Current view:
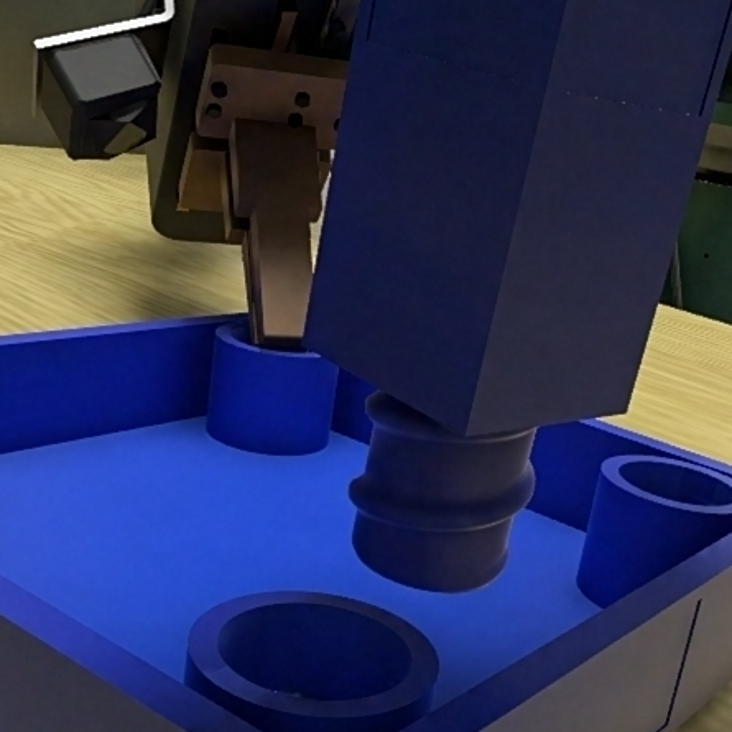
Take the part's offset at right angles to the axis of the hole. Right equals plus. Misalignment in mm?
12.2 mm

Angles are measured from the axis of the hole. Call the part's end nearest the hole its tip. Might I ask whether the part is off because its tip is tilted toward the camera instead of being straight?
No

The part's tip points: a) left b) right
a

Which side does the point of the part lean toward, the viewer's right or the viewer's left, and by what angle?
The viewer's left, 2°

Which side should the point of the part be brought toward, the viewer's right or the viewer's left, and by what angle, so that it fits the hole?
The viewer's right, 2°

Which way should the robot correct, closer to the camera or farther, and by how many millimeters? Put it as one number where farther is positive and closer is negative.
-11.3 mm

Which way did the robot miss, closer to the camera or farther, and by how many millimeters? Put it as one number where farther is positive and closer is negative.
+11.3 mm
